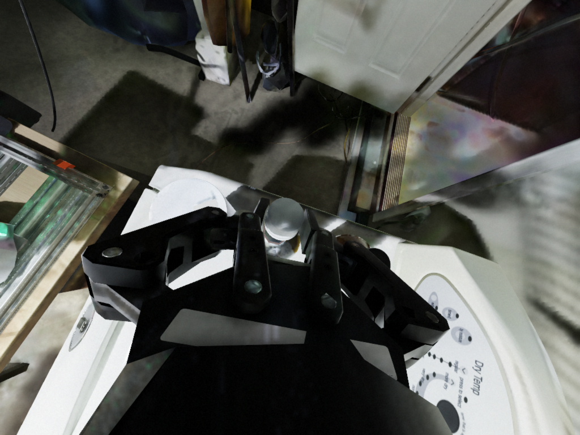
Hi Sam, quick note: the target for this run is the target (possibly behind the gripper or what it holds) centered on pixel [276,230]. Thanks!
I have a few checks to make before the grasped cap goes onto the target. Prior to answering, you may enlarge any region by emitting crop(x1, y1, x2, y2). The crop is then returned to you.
crop(240, 190, 340, 290)
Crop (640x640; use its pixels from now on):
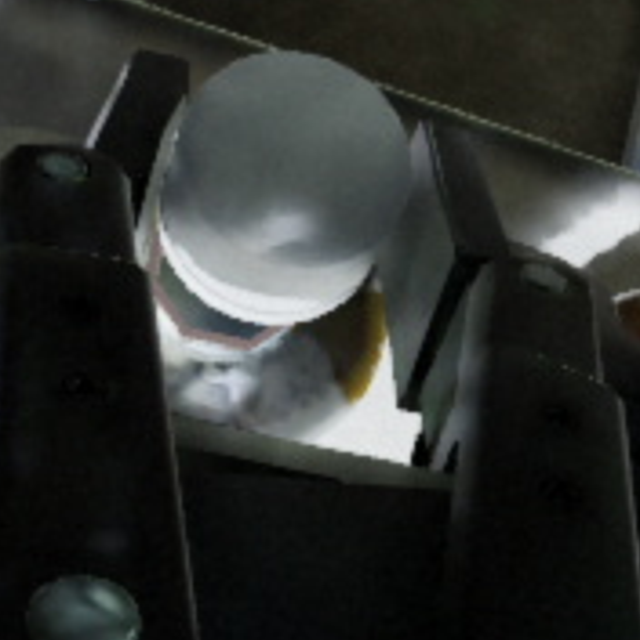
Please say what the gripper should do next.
Tilt the grasped cap's upper end 7 deg to the left and 14 deg toward the bottom of the picture, pivoting on its leading end. Move the grasped cap 4.5 mm to the left and 5.2 mm toward the bottom of the picture. Then guide it straight on.
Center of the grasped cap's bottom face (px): (269,217)
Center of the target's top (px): (234,259)
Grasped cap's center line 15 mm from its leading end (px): (292,170)
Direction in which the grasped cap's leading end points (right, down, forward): [-0.23, 0.42, 0.88]
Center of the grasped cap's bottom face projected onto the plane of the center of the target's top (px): (266,224)
